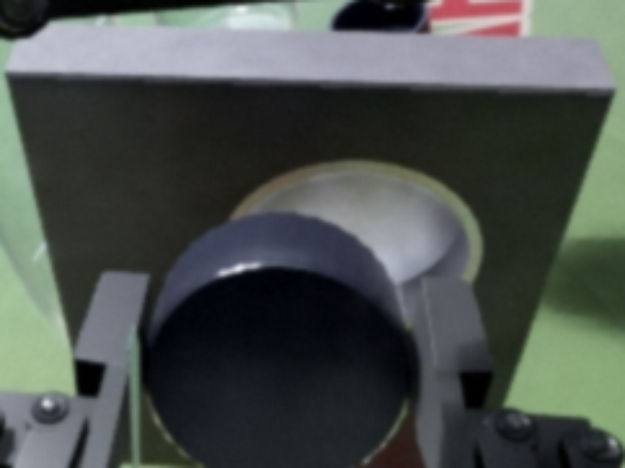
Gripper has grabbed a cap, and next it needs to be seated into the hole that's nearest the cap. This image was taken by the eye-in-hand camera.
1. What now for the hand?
Tilt the cap's tail end 22° further from the camera, pivoting on its leading end. Move the cap 12.6 mm to the right and 12.1 mm further from the camera. Then push it straight in.
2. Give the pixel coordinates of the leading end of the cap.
(278, 324)
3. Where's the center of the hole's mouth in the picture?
(349, 259)
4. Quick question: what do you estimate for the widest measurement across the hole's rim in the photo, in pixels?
236 px
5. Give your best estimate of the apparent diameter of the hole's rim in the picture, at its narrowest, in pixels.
161 px
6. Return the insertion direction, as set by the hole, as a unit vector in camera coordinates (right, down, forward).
[0.05, -0.71, 0.70]
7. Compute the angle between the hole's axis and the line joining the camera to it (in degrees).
47°
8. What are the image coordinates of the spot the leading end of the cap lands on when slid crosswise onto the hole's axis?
(353, 369)
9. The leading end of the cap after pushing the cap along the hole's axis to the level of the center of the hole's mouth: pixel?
(282, 214)
